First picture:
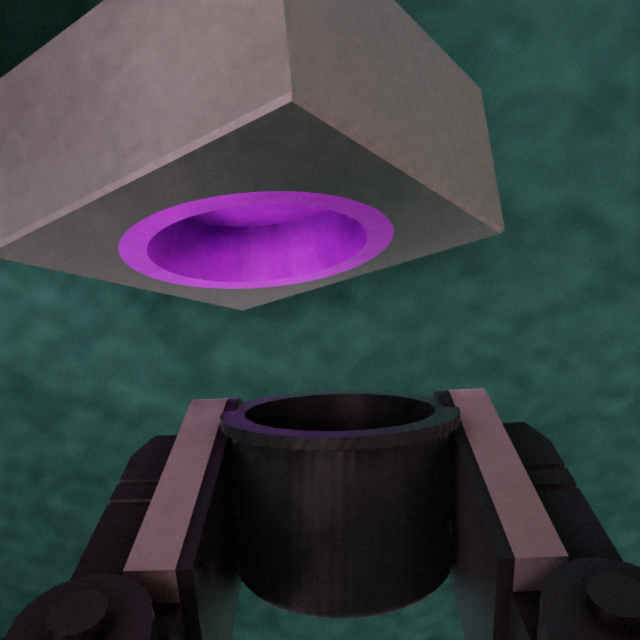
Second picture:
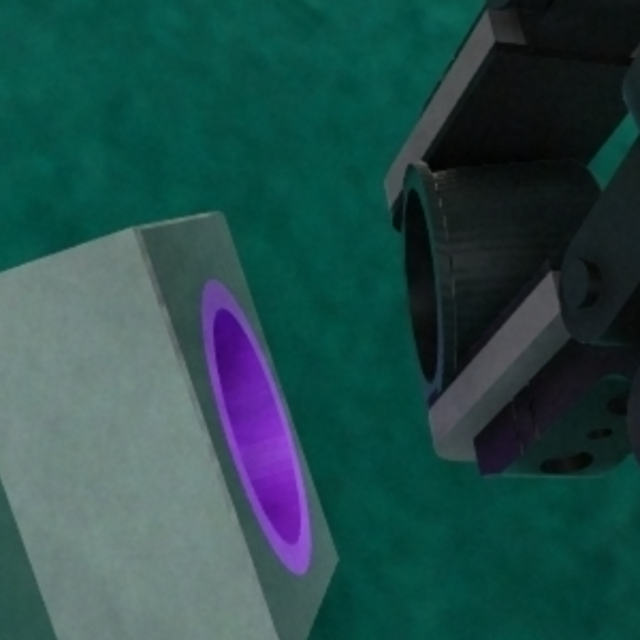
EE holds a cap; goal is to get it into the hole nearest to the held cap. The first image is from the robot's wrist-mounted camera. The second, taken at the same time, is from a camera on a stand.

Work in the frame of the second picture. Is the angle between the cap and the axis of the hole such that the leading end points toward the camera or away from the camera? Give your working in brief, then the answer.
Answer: If it were straight, the cap would be seen about 86° from end-on
It's seen about 98° from end-on
Its tail end leans 98 - 86 = 12° away from the camera, so its leading end points toward the camera
Answer: Toward
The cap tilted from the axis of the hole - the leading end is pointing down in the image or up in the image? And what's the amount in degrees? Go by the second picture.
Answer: Up, 12 deg
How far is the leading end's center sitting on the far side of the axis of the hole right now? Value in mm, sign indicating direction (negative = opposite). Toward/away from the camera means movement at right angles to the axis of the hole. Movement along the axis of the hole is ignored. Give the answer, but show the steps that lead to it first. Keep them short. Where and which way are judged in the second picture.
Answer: The second picture: leading end at (420, 286), hole at (258, 425)
The first picture: leading end at (339, 409), hole at (259, 248)
Let g be the gap along the axis, d the offset away from the second picture's camera, and s the offset downward in the second picture
s ≈ -11.0 mm
In the second picture it looks 25.1 mm out along the axis: 0.98 g + 0.2 d + 0.01 s = 25.1
In the first picture it looks 9.0 mm across the axis (right is positive): 0.56 d - 0.83 s = 9.0
Solving: g = 25.8 mm, d = -0.2 mm
Answer: -0.2
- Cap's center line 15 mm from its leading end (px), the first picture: (342, 520)
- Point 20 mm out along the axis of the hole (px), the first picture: (269, 380)
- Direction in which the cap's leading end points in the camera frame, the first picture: [-0.03, -1.00, -0.06]
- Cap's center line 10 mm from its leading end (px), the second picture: (498, 278)
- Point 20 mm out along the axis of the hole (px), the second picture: (403, 381)
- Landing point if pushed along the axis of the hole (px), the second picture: (233, 346)
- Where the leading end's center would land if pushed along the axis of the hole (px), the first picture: (320, 229)
